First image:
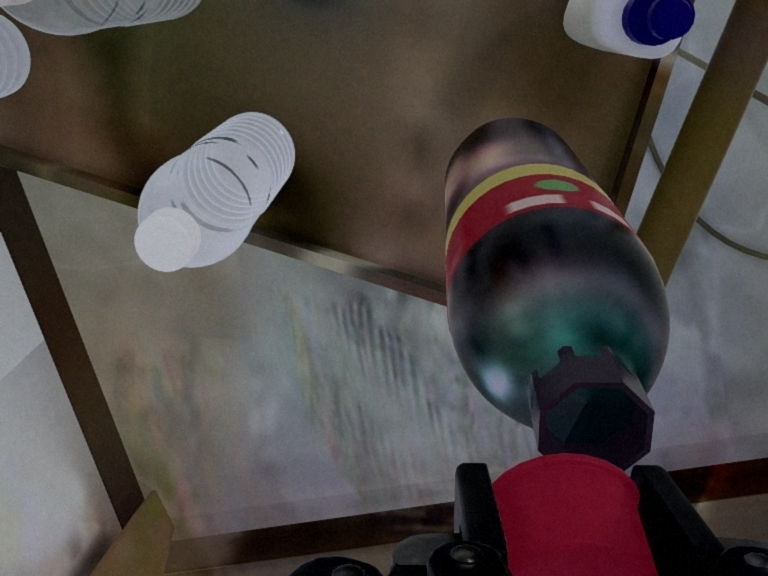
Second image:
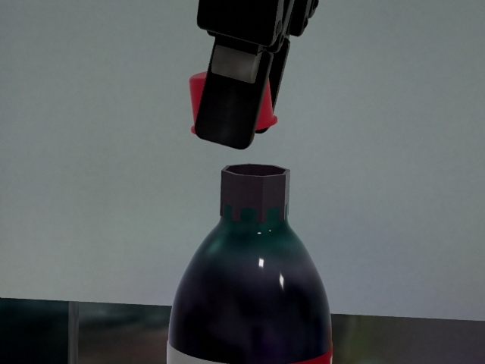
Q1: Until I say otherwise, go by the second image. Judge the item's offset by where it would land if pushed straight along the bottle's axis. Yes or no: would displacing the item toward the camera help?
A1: Yes
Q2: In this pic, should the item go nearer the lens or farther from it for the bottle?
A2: Nearer
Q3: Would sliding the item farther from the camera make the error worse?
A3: Yes
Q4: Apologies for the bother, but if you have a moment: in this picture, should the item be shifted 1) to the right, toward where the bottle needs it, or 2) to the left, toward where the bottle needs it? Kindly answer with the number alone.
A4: 1
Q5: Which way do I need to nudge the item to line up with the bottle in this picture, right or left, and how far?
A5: Right, 8.6 mm
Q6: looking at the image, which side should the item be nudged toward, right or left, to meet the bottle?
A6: right
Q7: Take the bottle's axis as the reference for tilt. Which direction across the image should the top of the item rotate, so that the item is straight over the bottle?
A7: Right
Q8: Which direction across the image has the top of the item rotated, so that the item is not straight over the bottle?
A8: Left
